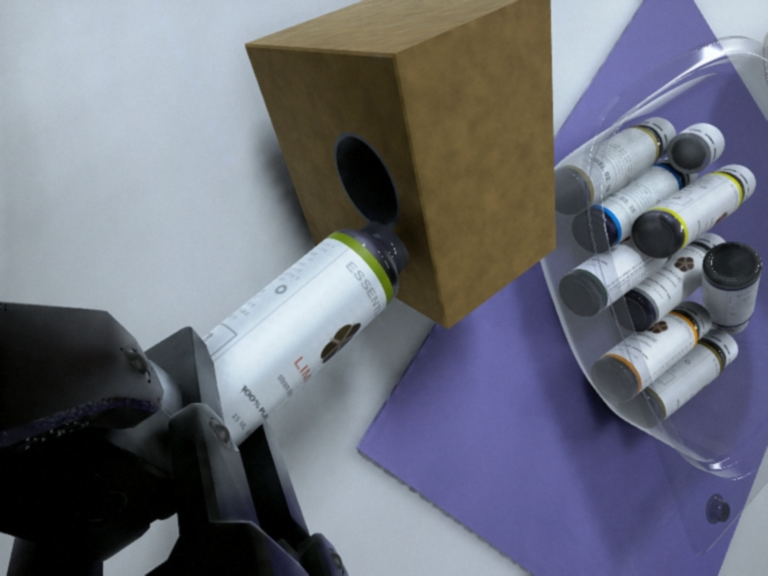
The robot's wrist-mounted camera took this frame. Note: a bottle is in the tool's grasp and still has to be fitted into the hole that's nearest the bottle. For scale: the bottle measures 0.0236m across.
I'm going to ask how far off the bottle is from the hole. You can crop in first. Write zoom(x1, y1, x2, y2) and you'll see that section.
zoom(180, 60, 580, 460)
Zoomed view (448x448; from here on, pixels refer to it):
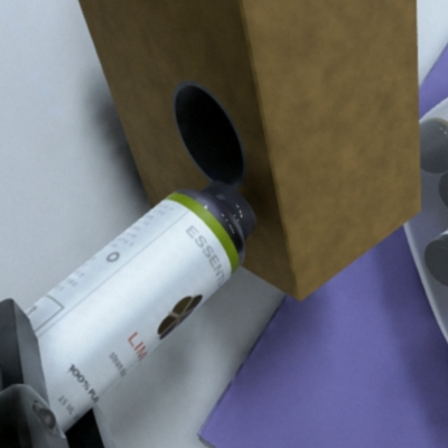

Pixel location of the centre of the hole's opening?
(207, 137)

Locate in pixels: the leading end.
(232, 207)

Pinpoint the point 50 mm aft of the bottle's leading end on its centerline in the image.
(69, 350)

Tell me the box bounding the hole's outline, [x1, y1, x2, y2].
[175, 85, 243, 186]

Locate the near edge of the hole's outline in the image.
(229, 120)

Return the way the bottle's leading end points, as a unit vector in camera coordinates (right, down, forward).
[0.68, -0.62, 0.40]

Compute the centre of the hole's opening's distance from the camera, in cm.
14.6 cm

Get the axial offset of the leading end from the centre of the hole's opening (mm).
6 mm

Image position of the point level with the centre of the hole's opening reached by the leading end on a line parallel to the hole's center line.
(251, 196)

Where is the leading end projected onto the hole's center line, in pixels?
(188, 148)

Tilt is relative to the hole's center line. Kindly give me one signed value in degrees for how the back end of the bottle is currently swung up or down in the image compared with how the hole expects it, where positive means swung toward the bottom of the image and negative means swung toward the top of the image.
+8°

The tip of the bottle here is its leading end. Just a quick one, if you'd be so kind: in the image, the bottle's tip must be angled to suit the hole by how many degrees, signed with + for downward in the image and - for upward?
+8°

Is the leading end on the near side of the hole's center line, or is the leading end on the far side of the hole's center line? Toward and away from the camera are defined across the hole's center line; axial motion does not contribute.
near side

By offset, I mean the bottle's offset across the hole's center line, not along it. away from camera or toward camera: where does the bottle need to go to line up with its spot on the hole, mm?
away from camera, 5 mm

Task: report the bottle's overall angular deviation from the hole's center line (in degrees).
8 deg
